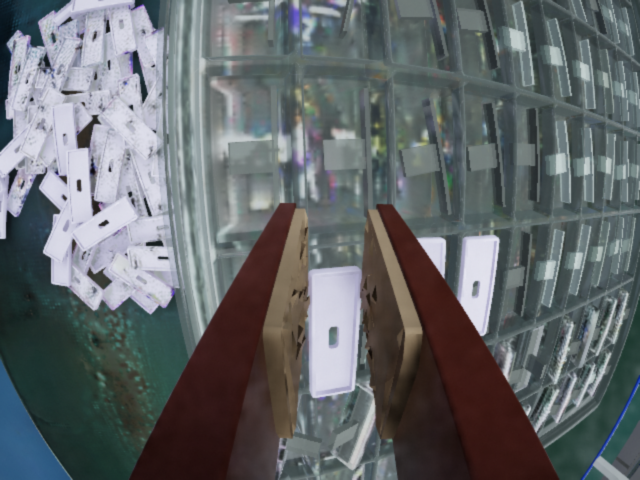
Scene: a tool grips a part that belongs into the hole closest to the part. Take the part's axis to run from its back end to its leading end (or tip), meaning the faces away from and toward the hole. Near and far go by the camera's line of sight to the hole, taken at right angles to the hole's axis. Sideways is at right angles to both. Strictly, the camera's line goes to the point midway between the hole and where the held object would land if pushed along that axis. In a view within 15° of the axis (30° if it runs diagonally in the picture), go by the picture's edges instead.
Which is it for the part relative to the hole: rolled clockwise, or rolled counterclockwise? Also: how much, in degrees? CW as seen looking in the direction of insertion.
2 degrees clockwise
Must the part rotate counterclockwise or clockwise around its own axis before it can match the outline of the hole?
counterclockwise
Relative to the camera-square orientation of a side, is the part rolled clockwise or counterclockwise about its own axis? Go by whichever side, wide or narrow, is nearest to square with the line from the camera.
clockwise
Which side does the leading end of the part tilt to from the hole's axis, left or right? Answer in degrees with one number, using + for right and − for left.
1
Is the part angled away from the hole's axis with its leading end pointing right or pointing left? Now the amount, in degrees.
1 degree right
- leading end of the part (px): [331, 334]
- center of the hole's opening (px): [351, 319]
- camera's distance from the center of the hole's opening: 8.8 cm
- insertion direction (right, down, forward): [-0.26, -0.23, 0.94]
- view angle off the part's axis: 36 degrees
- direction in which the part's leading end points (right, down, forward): [-0.25, -0.26, 0.93]
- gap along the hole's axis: 4.8 mm
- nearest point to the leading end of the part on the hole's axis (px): [357, 327]
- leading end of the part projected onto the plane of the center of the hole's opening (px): [326, 325]
